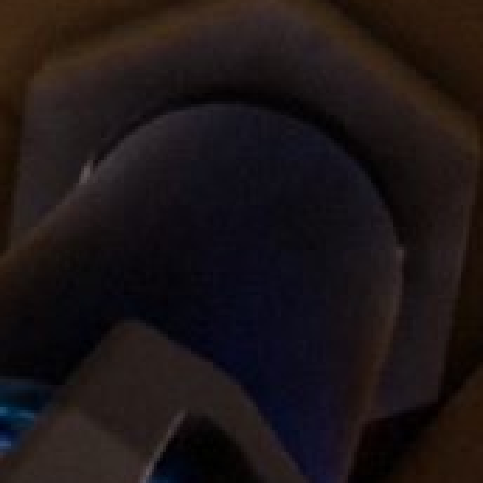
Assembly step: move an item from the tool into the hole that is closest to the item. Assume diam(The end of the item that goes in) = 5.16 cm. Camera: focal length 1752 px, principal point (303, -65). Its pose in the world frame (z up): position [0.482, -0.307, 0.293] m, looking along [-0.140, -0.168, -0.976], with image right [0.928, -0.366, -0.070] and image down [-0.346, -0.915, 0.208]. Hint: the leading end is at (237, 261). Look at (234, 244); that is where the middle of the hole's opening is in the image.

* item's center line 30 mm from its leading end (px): (193, 337)
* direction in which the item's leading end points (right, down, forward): [0.16, -0.17, 0.97]
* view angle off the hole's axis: 22.9°
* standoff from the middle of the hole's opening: 7.6 mm
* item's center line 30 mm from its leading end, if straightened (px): (213, 346)
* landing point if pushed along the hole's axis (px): (242, 243)
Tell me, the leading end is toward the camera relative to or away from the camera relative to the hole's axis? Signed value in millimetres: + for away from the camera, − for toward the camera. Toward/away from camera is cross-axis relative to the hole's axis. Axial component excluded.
-0.7
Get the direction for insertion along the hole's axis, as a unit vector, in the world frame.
[0.00, 0.00, -1.00]
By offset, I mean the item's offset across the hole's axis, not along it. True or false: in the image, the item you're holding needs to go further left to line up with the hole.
True
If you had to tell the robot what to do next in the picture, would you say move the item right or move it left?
I'd say move it left.
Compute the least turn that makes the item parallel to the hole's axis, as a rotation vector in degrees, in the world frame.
[4, 4, 0]
